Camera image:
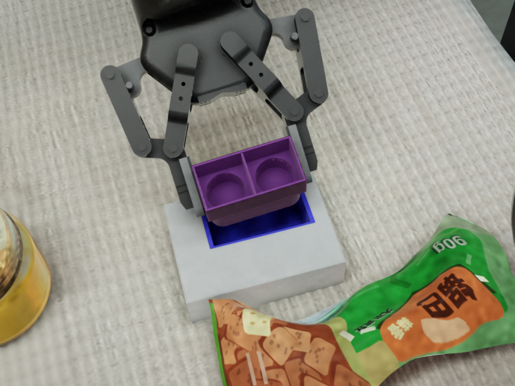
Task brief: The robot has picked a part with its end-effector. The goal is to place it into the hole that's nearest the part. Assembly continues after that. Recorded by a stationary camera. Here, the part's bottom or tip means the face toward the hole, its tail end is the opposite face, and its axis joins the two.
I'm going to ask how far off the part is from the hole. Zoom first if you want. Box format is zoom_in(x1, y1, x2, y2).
zoom_in(170, 130, 370, 330)
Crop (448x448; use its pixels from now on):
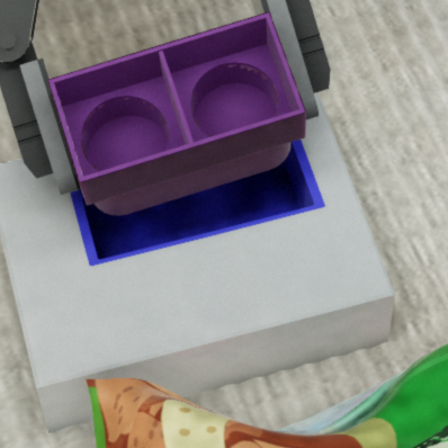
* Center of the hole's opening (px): (192,185)
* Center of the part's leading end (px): (184,148)
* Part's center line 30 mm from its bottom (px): (178,108)
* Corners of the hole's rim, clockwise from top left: (72,166), (282,114), (314,205), (98,260)
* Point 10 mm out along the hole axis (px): (191,167)
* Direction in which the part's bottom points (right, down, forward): [0.05, 0.36, 0.93]
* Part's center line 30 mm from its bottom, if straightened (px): (180,89)
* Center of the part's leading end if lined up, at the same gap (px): (191,166)
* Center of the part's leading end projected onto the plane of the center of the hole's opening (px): (186,167)
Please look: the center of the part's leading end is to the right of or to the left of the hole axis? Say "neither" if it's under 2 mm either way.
neither
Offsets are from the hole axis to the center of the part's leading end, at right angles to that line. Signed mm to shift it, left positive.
-1.5 mm
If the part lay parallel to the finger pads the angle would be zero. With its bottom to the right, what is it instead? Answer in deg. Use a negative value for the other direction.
0
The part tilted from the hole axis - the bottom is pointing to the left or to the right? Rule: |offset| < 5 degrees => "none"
none
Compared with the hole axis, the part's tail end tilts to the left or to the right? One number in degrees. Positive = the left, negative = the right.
2
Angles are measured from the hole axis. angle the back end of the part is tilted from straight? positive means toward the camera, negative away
+11°
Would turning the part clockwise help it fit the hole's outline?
Yes.
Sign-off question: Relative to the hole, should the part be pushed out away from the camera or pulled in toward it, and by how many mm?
In toward the camera, 6.4 mm
